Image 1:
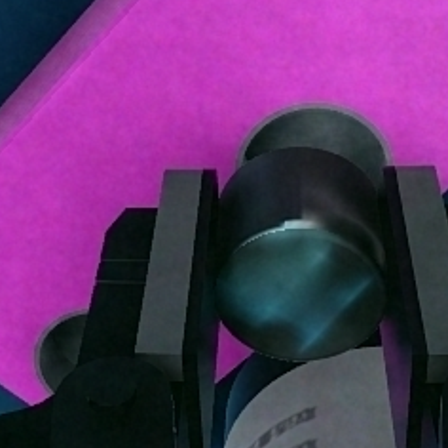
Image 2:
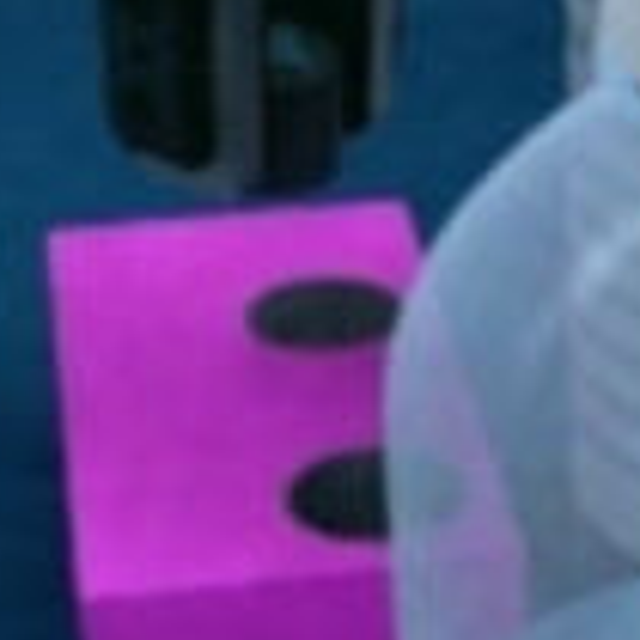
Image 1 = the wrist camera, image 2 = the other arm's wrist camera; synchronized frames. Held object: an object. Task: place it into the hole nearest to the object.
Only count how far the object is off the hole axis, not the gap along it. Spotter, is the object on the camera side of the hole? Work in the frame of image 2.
No
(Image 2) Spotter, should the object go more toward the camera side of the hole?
Yes
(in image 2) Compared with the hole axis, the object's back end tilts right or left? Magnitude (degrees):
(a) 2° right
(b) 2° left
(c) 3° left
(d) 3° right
d
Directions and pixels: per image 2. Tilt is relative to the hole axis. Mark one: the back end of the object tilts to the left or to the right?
right
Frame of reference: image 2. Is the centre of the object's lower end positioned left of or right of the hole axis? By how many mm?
left, 7.2 mm
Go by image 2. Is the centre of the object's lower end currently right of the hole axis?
no
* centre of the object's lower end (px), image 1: (298, 214)
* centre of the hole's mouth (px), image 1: (313, 173)
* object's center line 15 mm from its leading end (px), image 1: (300, 283)
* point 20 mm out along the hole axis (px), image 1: (317, 242)
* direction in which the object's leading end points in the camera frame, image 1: [0.09, -0.55, 0.83]
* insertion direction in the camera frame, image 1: [0.10, -0.49, 0.87]
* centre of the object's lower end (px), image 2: (265, 163)
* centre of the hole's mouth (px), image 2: (325, 312)
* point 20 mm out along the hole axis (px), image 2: (316, 193)
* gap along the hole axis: 24.0 mm
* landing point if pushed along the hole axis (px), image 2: (277, 307)
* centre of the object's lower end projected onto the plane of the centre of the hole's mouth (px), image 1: (295, 133)
